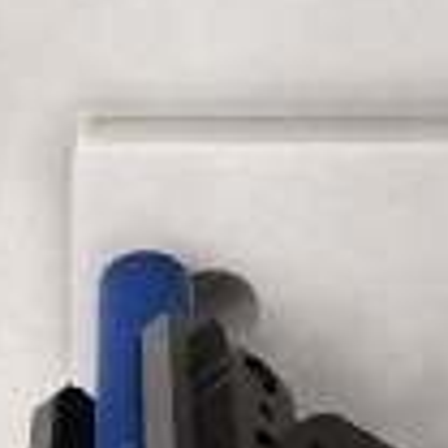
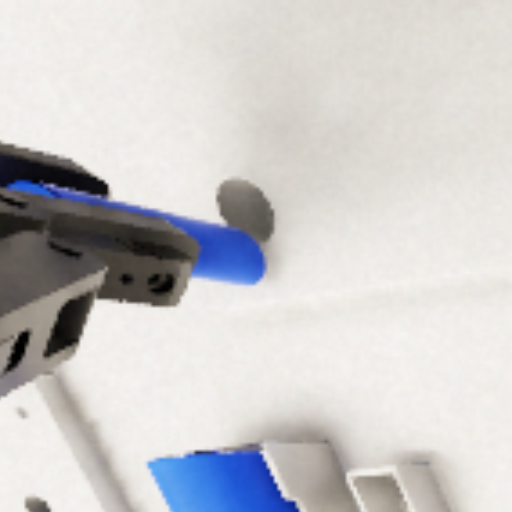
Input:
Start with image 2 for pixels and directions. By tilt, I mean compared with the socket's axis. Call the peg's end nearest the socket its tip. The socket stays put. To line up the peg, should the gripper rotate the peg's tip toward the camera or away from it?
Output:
Rotate the tip 6° toward the camera.

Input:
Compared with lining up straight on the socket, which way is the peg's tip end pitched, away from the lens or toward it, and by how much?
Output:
Away from the lens, 6°

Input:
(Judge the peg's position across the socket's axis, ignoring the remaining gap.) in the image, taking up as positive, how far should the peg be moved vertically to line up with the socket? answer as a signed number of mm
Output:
+13.3 mm

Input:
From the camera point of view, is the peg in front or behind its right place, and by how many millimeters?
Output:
Behind, 2.8 mm

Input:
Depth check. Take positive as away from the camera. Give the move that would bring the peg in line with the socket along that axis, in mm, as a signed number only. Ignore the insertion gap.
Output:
-2.8

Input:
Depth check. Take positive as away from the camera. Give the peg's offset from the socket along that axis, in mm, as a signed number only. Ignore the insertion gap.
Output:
+2.8
